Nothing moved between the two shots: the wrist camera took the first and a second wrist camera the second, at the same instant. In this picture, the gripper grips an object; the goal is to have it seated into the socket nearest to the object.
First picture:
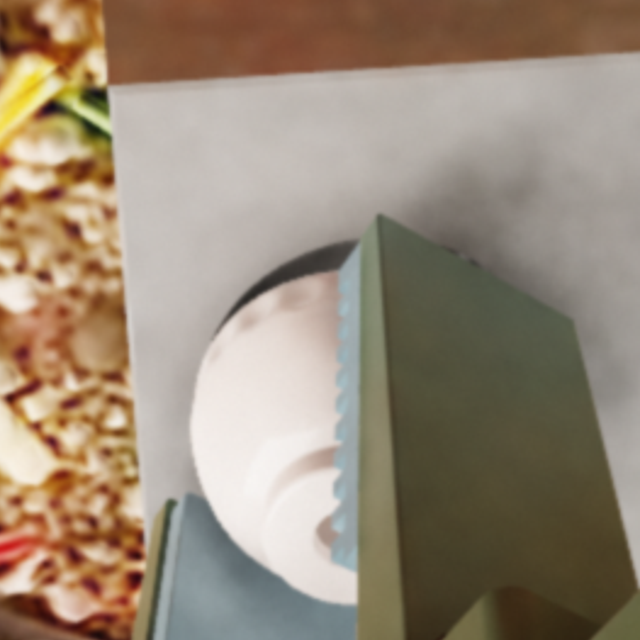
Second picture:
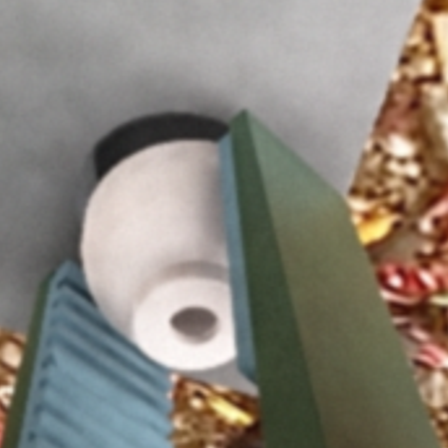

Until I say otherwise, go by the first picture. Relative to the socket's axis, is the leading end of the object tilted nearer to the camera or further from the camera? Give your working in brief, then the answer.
Leading end at x=355, y=404
10 mm back along its center line: x=353, y=460
If it were straight, that would be at x=369, y=461
The difference has a component of 3.6 px nearer to the camera
At about 7.41 px/mm, that's 3.6 / 7.41 = 0.5 mm
Its rear end leans asin(0.5 / 10) = 3° that way, so its leading end points further from the camera
Answer: further

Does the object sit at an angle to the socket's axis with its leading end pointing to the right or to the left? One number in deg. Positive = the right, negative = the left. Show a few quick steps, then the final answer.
Leading end at x=355, y=404
10 mm back along its center line: x=353, y=460
If it were straight, that would be at x=369, y=461
The difference has a component of 14.9 px to the left
At about 9.58 px/mm, that's 14.9 / 9.58 = 1.6 mm
Its rear end leans asin(1.6 / 10) = 9° that way, so its leading end points to the right
Answer: +9

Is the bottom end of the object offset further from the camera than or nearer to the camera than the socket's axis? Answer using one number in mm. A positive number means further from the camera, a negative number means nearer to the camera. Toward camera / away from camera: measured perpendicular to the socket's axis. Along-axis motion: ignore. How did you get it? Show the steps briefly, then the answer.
The first picture: leading end at x=355, y=404, socket at x=368, y=380
The second picture: leading end at x=190, y=227, socket at x=181, y=208
Let g be the gap along the axis, d the offset away from the first picture's camera, and s the offset to the right in the first picture
s ≈ -2.1 mm
In the first picture it looks 2.2 mm out along the axis: 0.6 g + 0.8 d + 0.01 s = 2.2
In the second picture it looks 2.8 mm out along the axis: 0.57 g - 0.81 d + 0.15 s = 2.8
Solving: g = 4.6 mm, d = -0.6 mm
Answer: -0.6

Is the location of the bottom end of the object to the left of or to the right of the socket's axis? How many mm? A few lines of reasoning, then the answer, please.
Leading end at x=355, y=404, socket at x=368, y=380
Gap along the axis ≈ 4.5 mm
Pushed straight in, it lands at x=349, y=380
Its miss has a component of 18.7 px to the left
Scale that way ≈ 9.0 px/mm
Offset = 18.7 / 9.0 = 2.1 mm
Answer: left, 2.1 mm
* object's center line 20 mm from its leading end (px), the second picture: x=193, y=313
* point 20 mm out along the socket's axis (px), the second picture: x=163, y=282
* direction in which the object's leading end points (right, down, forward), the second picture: [-0.07, -0.46, 0.89]
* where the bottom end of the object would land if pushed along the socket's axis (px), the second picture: x=193, y=212
